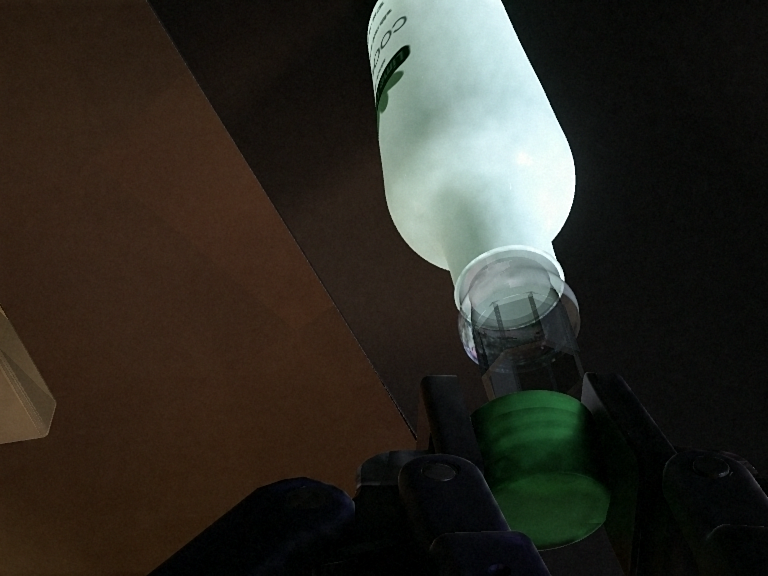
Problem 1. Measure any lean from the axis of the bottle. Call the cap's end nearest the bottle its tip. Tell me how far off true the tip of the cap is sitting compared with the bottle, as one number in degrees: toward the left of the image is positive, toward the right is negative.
-3°
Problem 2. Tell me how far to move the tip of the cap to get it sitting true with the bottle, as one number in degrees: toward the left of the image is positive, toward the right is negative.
3°
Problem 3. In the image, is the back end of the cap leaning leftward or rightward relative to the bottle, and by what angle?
Leftward, 3°
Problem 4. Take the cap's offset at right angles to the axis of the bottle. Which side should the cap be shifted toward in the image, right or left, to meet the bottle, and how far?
Right, 4 mm
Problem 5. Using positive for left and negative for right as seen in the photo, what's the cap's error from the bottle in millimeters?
+4 mm
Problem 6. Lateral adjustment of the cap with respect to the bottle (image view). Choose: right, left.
Right
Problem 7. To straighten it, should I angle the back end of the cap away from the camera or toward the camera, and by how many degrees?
Toward the camera, 3 degrees
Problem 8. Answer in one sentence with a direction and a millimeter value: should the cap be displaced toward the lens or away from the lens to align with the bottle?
It should be displaced 3 mm away from the lens.
